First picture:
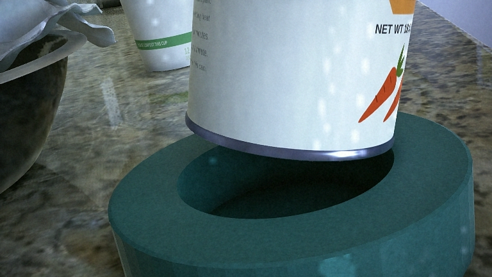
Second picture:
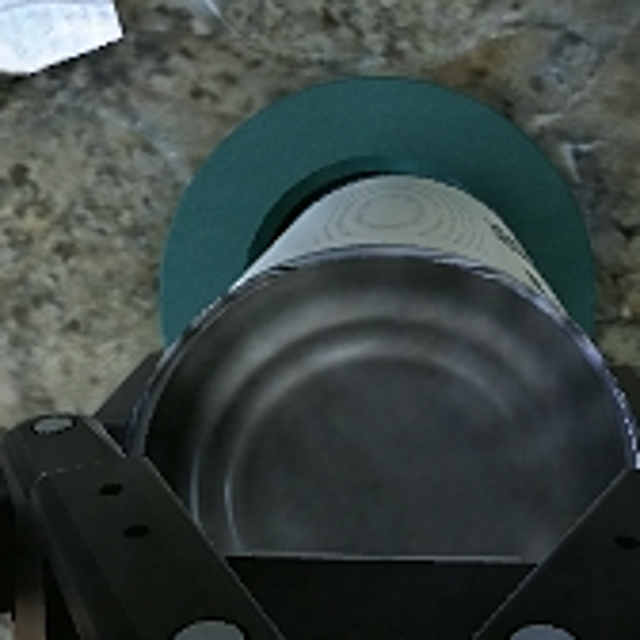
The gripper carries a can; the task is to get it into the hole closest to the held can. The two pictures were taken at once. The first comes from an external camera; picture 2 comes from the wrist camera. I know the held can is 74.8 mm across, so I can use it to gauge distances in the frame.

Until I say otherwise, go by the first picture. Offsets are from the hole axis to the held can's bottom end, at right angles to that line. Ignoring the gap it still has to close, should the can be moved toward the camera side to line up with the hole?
Yes
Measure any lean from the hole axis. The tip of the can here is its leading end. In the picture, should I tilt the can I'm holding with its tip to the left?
No
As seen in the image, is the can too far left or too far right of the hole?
Too far right
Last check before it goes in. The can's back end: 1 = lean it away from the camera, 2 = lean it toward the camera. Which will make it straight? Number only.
2
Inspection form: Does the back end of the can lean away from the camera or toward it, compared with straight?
The back end leans 4° away from the camera.
